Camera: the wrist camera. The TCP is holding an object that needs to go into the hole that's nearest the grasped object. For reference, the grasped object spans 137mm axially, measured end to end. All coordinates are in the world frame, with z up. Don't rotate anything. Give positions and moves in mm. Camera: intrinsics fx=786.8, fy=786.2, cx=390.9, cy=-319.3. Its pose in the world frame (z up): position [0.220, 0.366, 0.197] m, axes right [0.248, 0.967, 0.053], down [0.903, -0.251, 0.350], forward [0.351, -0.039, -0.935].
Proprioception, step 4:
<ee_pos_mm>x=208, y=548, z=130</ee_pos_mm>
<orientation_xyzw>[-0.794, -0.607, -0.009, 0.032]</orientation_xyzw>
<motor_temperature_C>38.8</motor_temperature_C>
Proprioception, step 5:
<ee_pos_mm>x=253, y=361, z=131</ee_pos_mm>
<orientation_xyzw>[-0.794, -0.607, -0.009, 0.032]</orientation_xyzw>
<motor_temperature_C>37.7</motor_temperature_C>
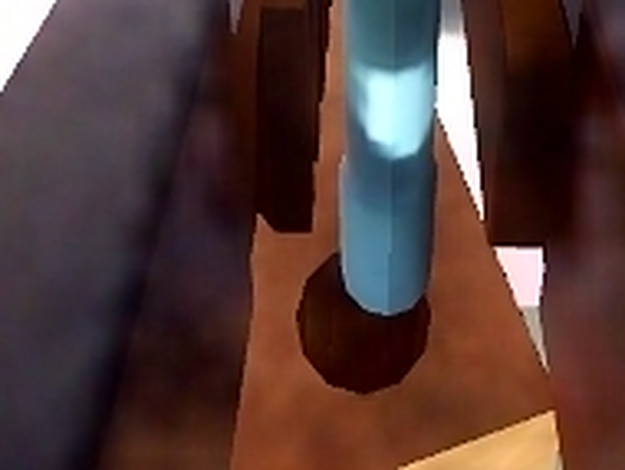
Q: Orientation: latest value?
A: [-0.794, -0.607, -0.009, 0.032]
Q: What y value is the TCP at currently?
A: 361
